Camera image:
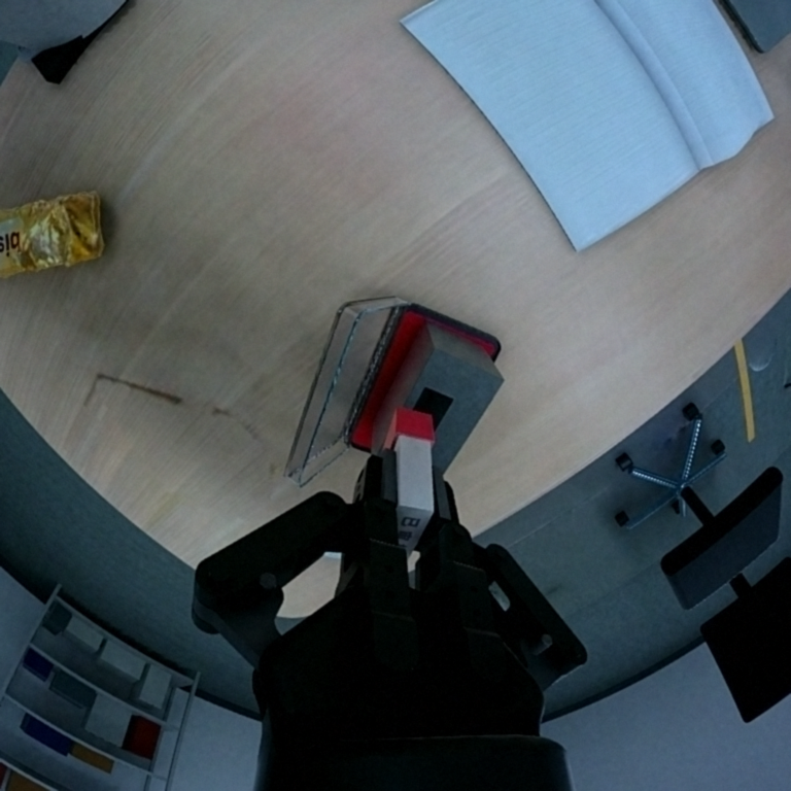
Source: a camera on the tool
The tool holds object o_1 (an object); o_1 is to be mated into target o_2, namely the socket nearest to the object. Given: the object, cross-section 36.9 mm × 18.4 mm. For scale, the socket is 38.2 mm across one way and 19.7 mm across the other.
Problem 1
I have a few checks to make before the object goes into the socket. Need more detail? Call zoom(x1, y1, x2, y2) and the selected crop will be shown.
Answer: zoom(240, 260, 530, 550)
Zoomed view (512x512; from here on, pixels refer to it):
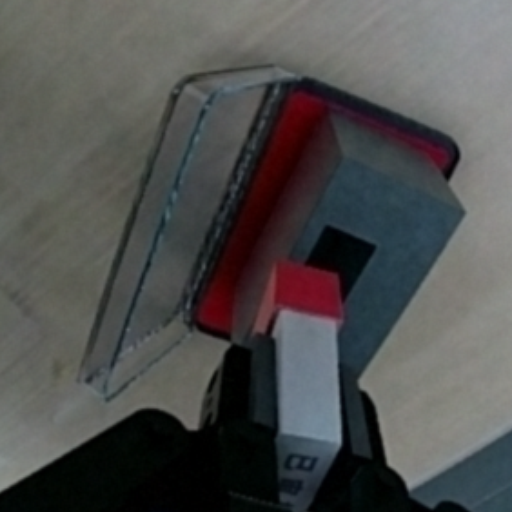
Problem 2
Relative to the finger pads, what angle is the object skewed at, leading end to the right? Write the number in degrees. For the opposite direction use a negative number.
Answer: -0.6
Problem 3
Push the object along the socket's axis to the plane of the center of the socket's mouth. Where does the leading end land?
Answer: (285, 261)
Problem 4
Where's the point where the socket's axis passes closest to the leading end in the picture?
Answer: (335, 336)
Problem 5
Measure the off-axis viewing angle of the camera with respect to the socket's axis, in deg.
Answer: 30.8
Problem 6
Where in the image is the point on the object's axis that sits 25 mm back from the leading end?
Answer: (289, 372)
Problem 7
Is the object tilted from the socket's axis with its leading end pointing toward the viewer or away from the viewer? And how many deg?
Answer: 3.0° toward
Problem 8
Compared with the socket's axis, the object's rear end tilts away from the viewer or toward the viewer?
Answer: away
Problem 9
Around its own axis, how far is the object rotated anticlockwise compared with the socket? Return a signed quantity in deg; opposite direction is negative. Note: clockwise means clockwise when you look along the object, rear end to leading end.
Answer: +9.5
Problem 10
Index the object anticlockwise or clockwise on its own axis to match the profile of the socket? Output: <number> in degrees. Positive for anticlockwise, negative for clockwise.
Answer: -9.5
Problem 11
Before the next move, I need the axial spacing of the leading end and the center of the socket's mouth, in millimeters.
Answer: 33.9
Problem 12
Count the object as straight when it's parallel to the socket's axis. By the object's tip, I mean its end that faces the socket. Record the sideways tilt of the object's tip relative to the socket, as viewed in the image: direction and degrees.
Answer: Right, 2.5°
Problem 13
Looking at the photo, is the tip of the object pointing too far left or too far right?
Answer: It's pointing too far right.
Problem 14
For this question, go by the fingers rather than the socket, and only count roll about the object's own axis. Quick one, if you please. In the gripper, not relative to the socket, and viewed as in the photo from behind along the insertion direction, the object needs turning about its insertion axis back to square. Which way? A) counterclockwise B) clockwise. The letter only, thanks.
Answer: B
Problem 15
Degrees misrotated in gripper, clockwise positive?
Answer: -9.0°
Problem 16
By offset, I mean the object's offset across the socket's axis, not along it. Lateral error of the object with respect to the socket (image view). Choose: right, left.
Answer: Left
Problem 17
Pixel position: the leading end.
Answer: (289, 316)
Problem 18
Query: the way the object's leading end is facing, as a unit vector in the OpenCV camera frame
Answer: [0.02, -0.50, 0.86]
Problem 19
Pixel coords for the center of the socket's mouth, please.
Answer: (326, 280)
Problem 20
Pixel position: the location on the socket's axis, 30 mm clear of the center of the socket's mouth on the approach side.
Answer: (334, 329)
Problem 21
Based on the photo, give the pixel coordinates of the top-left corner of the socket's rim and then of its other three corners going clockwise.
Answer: (326, 224), (377, 246), (326, 331), (276, 312)
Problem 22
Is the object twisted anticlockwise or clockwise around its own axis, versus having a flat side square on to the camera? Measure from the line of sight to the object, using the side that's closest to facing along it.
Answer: clockwise
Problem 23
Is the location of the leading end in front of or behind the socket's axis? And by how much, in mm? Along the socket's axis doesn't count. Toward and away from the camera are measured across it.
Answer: 9.2 mm in front
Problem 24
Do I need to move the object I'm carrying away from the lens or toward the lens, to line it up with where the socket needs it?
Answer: I need to move it away from the lens.
